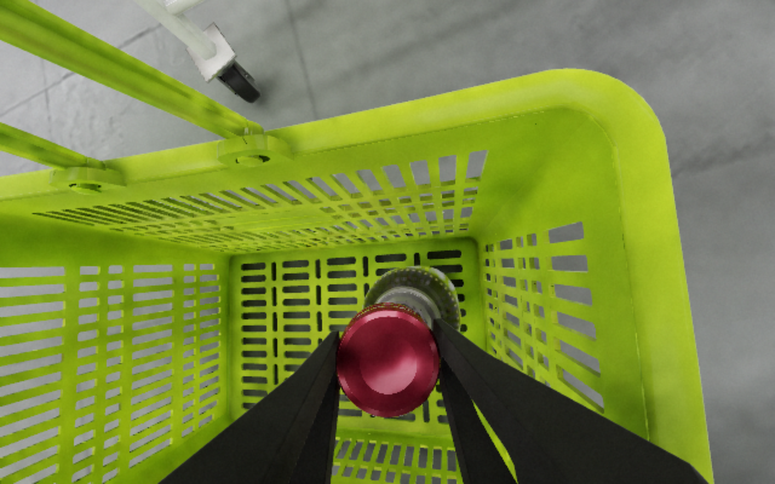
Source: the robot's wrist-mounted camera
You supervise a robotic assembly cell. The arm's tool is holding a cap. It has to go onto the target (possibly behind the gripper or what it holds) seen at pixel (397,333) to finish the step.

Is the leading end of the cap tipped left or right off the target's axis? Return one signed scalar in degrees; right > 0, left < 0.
-15
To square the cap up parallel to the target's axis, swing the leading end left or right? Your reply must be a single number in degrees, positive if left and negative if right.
-15
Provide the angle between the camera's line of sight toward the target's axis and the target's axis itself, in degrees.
18 degrees
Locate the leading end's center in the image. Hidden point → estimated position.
(386, 348)
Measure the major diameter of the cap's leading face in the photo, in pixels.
95 px
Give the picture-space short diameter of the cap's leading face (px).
91 px
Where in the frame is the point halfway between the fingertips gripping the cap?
(386, 336)
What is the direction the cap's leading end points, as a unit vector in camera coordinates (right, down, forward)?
[-0.04, 0.12, 0.99]
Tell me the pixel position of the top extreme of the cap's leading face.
(386, 301)
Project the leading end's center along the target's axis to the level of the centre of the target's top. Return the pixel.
(397, 334)
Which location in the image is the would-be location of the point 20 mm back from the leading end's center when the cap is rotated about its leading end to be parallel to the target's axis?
(374, 366)
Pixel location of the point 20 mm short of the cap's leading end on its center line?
(388, 363)
